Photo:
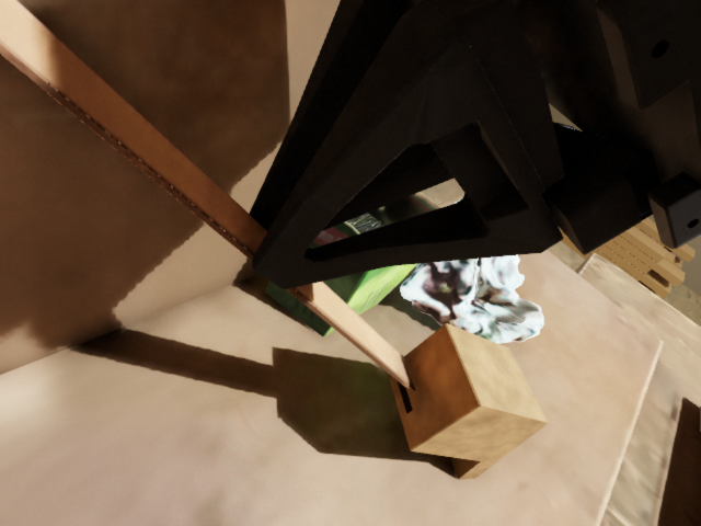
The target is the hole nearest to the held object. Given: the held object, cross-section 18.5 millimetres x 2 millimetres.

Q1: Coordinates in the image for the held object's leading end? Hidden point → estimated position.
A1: (408, 374)
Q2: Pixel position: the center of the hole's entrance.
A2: (403, 391)
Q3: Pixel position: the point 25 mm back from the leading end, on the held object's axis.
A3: (382, 352)
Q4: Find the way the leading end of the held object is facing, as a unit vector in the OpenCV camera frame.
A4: [0.51, 0.54, 0.67]
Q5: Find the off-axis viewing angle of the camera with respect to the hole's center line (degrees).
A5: 45
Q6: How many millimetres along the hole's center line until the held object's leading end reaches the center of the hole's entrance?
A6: 3.4 mm
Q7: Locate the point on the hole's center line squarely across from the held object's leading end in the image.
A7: (398, 390)
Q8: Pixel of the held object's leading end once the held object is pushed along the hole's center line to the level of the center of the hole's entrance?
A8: (413, 375)
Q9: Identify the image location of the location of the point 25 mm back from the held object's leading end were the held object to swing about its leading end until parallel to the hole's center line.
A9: (367, 362)
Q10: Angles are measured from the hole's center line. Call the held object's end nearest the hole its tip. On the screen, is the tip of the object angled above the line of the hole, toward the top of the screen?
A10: No
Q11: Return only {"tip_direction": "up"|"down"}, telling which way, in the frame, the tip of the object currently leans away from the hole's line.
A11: {"tip_direction": "down"}
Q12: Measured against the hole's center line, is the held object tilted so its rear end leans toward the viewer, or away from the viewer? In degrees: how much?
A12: 15° toward
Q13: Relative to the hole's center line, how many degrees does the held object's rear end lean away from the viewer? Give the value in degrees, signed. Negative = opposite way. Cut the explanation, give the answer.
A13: -15
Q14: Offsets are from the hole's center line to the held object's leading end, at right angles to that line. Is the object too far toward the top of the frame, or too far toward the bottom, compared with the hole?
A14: Too far toward the top
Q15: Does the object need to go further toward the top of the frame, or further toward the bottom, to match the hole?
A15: Further toward the bottom
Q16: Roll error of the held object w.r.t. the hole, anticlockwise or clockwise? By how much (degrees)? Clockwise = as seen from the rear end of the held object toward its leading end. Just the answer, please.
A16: 1° anticlockwise
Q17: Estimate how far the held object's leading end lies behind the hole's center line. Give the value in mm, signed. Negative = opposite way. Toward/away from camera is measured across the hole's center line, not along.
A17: -3.7
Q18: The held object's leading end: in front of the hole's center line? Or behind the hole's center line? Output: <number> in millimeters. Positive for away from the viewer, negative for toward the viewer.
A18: -3.7
